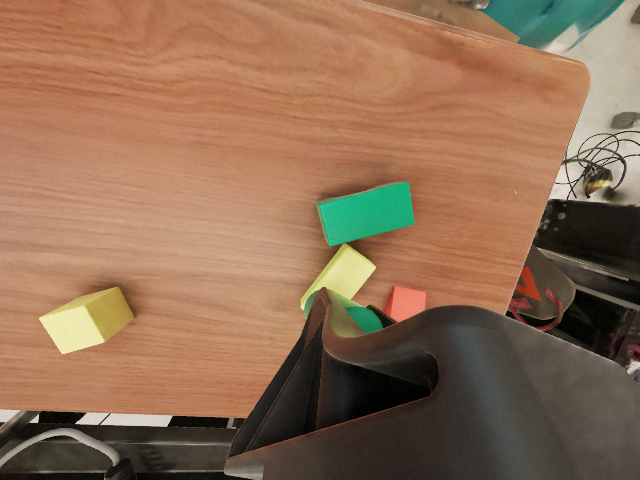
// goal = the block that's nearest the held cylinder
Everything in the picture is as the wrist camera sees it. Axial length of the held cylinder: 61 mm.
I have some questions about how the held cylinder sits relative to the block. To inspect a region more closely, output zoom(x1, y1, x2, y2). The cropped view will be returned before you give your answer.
zoom(220, 200, 410, 390)
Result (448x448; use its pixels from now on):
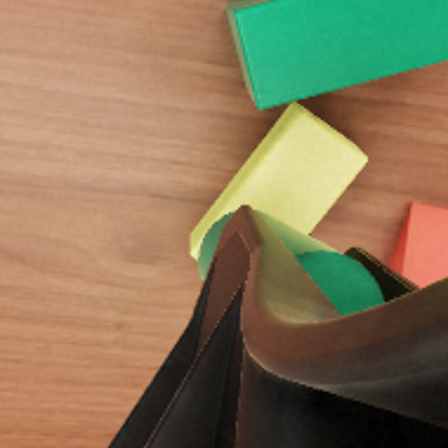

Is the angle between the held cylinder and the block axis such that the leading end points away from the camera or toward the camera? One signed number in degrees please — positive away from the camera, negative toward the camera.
13.2

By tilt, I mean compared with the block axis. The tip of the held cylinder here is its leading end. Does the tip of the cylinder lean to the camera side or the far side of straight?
It leans to the far side, by 13.2°.

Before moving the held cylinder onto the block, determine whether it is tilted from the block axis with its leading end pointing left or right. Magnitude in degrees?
12.4° left

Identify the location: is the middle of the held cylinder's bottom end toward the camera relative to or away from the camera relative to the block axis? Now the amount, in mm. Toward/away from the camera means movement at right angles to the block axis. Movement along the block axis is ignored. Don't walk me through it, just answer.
8 mm away

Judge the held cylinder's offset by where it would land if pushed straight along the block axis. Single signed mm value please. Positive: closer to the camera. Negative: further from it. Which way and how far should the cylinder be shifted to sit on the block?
8

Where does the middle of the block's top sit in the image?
(279, 208)

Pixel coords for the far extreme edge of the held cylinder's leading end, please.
(260, 301)

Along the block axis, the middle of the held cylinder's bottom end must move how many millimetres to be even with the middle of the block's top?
9 mm

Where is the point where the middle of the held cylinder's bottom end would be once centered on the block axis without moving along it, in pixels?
(284, 222)

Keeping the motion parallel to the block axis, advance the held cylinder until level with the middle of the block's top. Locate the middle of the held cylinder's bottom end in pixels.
(241, 241)

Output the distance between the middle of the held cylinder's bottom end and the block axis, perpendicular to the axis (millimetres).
17
